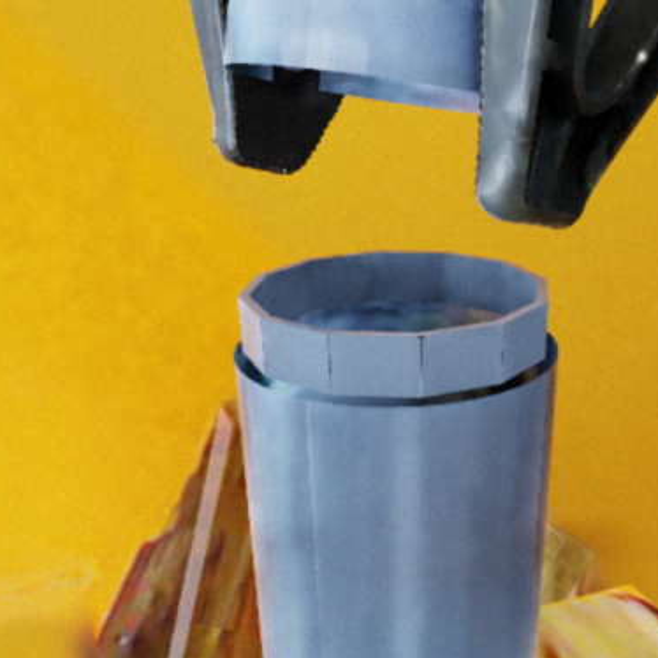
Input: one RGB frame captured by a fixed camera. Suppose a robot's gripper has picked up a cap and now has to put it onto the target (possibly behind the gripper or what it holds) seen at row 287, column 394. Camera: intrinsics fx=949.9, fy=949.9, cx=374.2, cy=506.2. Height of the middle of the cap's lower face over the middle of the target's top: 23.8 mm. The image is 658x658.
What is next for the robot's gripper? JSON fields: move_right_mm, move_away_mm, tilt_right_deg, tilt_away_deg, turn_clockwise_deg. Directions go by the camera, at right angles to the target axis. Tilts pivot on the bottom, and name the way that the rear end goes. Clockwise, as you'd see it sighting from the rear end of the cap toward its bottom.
{"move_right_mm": -1.2, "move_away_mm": -3.7, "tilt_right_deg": -9, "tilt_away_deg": -9, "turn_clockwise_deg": 0}

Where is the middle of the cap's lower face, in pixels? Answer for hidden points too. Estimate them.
(402, 95)

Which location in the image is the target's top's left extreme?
(240, 289)

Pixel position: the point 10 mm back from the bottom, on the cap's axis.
(414, 8)

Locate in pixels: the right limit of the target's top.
(549, 284)

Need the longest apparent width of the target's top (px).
309 px

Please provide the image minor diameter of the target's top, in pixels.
85 px

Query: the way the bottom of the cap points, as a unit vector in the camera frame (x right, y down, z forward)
[-0.14, 0.93, 0.34]

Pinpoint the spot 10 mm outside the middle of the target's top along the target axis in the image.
(393, 212)

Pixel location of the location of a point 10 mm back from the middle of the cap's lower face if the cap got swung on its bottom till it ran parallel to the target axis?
(401, 6)

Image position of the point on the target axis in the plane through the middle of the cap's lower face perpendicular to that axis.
(392, 98)

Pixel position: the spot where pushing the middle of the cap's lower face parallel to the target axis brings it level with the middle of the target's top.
(403, 279)
